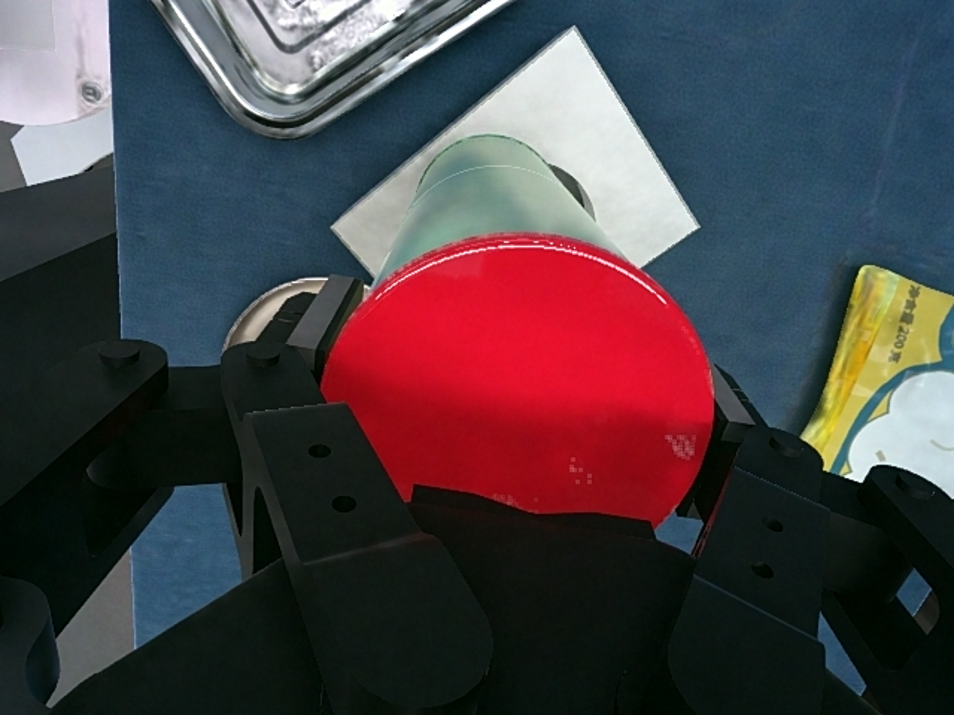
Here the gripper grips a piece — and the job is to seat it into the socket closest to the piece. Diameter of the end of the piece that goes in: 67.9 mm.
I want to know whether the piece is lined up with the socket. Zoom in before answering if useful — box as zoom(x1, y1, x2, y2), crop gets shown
zoom(270, 0, 780, 510)
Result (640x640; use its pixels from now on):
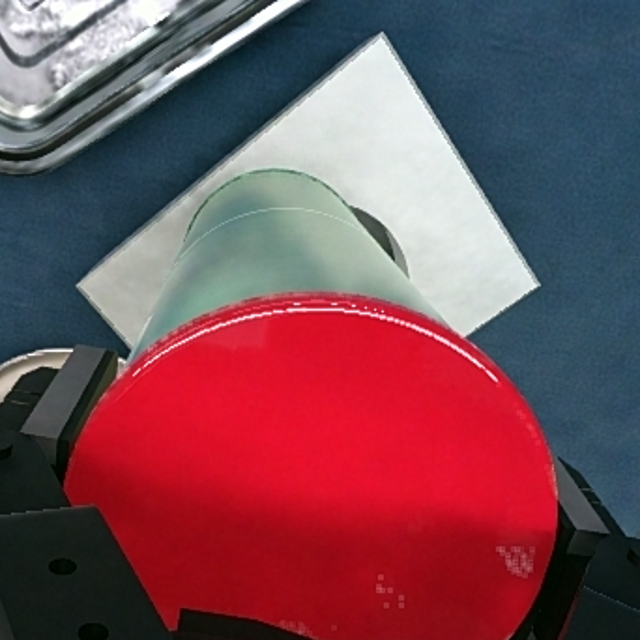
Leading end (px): (273,265)
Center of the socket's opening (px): (322,292)
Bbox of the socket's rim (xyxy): [235, 202, 409, 375]
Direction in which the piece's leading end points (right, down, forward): [-0.01, -0.41, 0.91]
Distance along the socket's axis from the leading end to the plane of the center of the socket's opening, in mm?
Can't tell exactly from nearly end-on: about 0 to 26 mm. A side view would settle it.
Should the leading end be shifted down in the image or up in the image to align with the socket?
Down
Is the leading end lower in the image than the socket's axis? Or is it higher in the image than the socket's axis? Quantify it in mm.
13.8 mm higher
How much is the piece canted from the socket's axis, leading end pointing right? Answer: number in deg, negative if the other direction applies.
0
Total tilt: 0°
